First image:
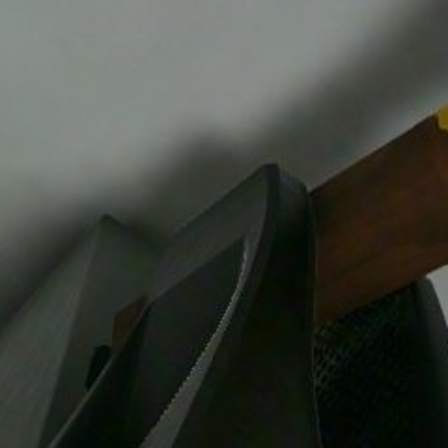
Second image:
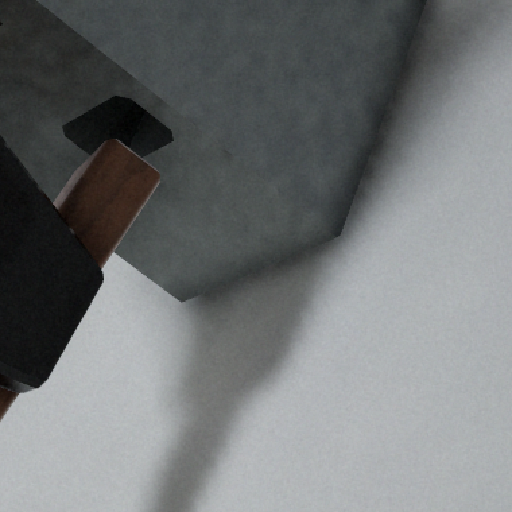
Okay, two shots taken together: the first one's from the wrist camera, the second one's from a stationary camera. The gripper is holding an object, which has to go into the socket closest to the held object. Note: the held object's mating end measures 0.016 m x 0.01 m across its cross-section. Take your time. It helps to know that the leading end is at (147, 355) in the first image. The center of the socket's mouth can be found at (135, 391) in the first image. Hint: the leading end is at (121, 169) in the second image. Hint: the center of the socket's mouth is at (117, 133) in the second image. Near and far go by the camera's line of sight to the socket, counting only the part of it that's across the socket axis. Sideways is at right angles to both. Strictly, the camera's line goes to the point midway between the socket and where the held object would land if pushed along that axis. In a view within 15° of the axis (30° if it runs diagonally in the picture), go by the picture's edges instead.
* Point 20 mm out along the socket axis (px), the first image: (208, 328)
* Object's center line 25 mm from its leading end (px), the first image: (258, 293)
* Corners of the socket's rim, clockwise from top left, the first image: (96, 339), (184, 390), (175, 444), (82, 393)
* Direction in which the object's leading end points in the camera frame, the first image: [-0.59, 0.37, 0.71]
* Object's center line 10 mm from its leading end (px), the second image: (87, 219)
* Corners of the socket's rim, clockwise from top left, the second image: (56, 129), (121, 91), (180, 137), (112, 172)
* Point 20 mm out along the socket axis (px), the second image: (70, 237)
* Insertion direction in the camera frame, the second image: [0.34, -0.80, 0.49]
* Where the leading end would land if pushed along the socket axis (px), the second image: (136, 135)
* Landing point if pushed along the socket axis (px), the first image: (124, 375)
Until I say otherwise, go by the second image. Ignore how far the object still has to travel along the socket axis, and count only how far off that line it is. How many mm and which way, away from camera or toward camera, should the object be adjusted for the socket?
1.5 mm away from the camera.
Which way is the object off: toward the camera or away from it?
Toward the camera, 1.5 mm.
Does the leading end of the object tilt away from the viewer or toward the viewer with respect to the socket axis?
Toward
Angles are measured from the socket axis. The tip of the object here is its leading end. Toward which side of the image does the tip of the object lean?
Right
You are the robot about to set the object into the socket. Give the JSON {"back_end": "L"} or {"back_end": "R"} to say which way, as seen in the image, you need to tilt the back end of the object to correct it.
{"back_end": "R"}
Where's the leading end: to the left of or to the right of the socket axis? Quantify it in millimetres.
2.8 mm right
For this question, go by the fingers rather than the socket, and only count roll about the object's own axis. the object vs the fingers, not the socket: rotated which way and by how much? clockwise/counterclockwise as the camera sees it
counterclockwise, 10°
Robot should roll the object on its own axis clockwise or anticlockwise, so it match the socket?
clockwise
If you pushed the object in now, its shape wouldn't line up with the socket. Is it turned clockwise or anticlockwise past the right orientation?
It's turned anticlockwise past it.
